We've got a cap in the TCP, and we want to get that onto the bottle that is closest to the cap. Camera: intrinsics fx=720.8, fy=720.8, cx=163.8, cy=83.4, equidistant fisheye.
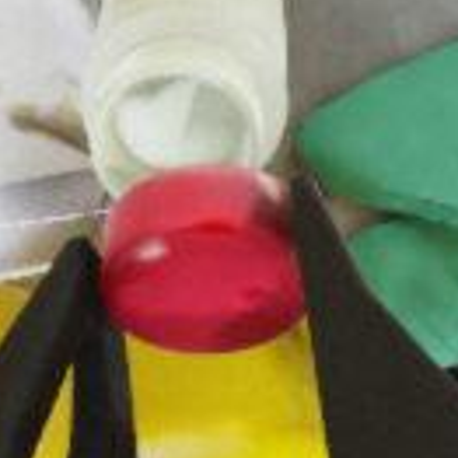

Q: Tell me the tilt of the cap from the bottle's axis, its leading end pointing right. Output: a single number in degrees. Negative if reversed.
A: -6
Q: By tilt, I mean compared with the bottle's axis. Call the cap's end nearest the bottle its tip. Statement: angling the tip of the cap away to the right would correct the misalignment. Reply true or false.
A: true
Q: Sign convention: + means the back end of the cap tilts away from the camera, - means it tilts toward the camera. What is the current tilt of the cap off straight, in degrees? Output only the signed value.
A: +16
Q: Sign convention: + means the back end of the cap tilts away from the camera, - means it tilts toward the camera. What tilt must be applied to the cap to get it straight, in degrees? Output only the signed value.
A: -16
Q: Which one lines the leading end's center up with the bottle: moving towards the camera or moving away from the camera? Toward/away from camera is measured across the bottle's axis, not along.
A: towards
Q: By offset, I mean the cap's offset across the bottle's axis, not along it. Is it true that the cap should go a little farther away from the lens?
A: No
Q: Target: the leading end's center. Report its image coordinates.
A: (208, 239)
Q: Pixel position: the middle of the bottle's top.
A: (173, 147)
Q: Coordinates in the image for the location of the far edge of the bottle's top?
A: (165, 222)
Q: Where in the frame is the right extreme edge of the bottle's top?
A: (261, 158)
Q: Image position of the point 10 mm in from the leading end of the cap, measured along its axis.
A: (209, 282)
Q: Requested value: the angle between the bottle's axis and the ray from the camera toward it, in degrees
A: 25
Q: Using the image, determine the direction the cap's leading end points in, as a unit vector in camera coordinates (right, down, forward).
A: [0.02, -0.59, 0.81]
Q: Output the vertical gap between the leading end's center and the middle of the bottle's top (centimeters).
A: 0.92
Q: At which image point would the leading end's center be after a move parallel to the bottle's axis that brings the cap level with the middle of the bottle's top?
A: (210, 214)
